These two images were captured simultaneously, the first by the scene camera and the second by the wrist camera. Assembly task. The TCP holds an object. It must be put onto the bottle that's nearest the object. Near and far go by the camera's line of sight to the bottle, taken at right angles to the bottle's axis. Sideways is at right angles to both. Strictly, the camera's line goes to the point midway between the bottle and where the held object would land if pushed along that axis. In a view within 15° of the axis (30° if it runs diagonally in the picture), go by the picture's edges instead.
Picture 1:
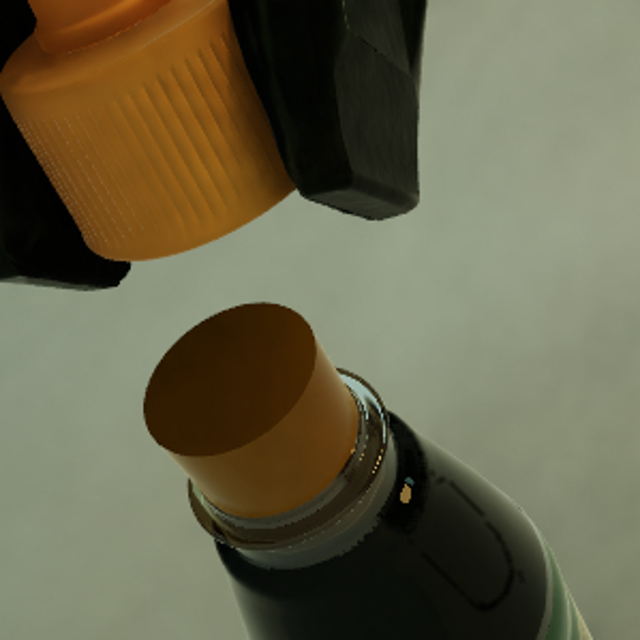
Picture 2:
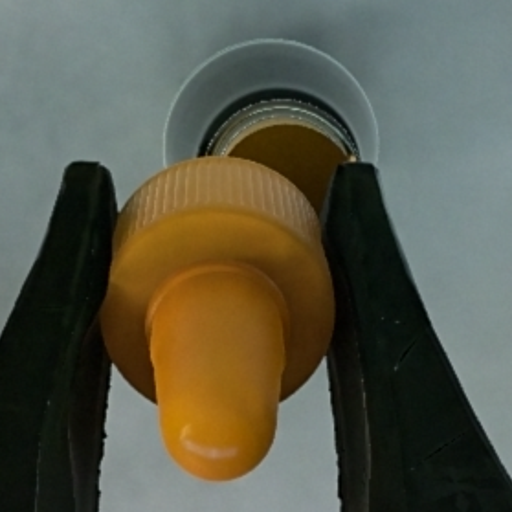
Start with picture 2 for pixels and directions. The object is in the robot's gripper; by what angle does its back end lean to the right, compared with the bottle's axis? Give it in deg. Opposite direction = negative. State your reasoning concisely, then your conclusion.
Leading end at (217, 257)
30 mm back along its center line: (219, 366)
If it were straight, that would be at (211, 323)
The difference has a component of 8.1 px to the right
At about 8.82 px/mm, that's 8.1 / 8.82 = 0.9 mm
Its back end leans asin(0.9 / 30) = 2° that way, so its leading end points to the left
=> 2

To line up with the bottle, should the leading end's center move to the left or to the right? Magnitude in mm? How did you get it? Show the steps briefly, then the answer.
Leading end at (217, 257), bottle at (285, 194)
Gap along the axis ≈ 28.5 mm
Pushed straight on, it lands at (220, 218)
Its miss has a component of 65.2 px to the left
Scale that way ≈ 5.58 px/mm
Offset = 65.2 / 5.58 = 11.7 mm
=> 11.7 mm right

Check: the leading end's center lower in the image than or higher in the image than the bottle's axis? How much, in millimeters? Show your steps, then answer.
Leading end at (217, 257), bottle at (285, 194)
Gap along the axis ≈ 28.5 mm
Pushed straight on, it lands at (220, 218)
Its miss has a component of 24.4 px toward the bottom of the picture
Scale that way ≈ 5.49 px/mm
Offset = 24.4 / 5.49 = 4.4 mm
=> 4.4 mm lower

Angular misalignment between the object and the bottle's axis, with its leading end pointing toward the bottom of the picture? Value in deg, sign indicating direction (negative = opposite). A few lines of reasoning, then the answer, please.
Leading end at (217, 257)
30 mm back along its center line: (219, 366)
If it were straight, that would be at (211, 323)
The difference has a component of 43.8 px toward the bottom of the picture
At about 8.53 px/mm, that's 43.8 / 8.53 = 5.1 mm
Its back end leans asin(5.1 / 30) = 10° that way, so its leading end points toward the top of the picture
=> -10

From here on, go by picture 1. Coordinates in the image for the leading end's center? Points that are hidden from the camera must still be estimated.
(211, 173)

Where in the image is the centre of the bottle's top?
(228, 376)

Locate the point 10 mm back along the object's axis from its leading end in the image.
(168, 94)

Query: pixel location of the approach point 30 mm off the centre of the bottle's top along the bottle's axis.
(107, 215)

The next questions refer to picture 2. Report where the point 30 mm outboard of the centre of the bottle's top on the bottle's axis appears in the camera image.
(297, 230)

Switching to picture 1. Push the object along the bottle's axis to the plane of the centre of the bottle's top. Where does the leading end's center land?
(312, 335)

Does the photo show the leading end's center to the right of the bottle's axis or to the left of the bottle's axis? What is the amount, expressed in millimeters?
12.2 mm right

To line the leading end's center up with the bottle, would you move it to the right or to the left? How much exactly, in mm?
12.2 mm left

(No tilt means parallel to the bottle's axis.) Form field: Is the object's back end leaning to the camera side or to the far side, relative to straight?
The back end leans 9° to the far side.
